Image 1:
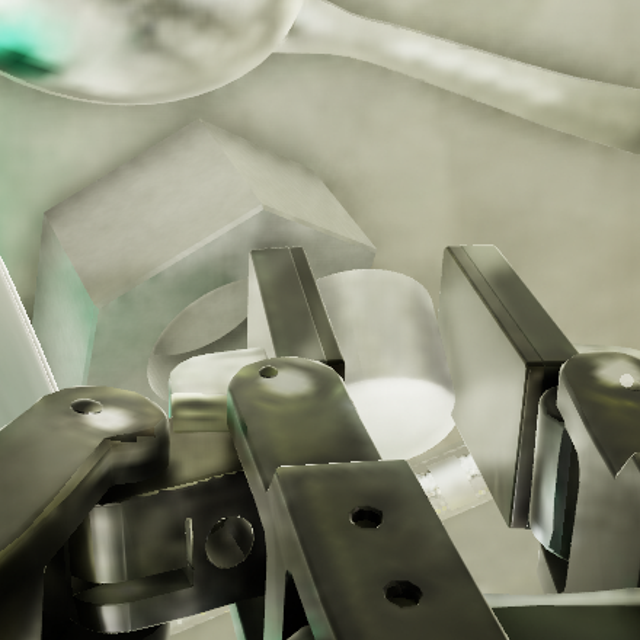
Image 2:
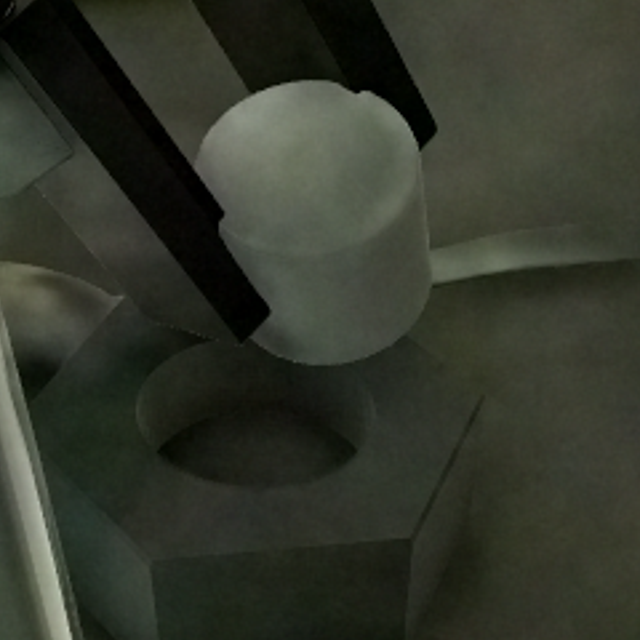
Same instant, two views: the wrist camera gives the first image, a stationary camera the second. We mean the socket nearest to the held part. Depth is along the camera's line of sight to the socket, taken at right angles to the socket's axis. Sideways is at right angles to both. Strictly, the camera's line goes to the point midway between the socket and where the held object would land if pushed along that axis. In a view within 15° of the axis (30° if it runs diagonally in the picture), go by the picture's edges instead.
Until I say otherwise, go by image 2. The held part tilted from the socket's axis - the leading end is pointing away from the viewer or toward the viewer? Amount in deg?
18.1° away
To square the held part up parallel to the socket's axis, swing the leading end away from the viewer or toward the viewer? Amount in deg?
18.1° toward
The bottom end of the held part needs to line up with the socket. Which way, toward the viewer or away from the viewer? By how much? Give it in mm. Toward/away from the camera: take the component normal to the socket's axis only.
15.1 mm toward
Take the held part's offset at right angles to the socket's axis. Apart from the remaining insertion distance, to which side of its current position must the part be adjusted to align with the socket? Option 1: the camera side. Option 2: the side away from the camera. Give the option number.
1
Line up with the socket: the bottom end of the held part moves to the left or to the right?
Left
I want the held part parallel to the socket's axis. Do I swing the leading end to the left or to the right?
Left
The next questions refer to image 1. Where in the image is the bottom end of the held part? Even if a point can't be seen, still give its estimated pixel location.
[351, 319]
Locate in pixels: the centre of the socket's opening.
[228, 343]
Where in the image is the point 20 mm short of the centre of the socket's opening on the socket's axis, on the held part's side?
[293, 446]
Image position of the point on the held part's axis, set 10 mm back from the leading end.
[364, 377]
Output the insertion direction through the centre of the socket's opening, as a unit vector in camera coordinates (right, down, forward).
[-0.42, -0.62, 0.66]
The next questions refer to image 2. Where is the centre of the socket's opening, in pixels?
[256, 406]
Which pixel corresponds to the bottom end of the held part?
[329, 279]
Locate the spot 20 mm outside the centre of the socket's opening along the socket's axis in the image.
[251, 243]
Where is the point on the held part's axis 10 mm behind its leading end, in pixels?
[317, 218]
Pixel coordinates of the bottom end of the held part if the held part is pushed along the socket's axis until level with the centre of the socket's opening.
[328, 326]
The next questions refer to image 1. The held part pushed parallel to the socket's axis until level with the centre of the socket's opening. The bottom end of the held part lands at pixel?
[329, 289]
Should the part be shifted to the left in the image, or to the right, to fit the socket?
It should be shifted to the left.
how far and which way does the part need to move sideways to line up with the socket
16.8 mm left
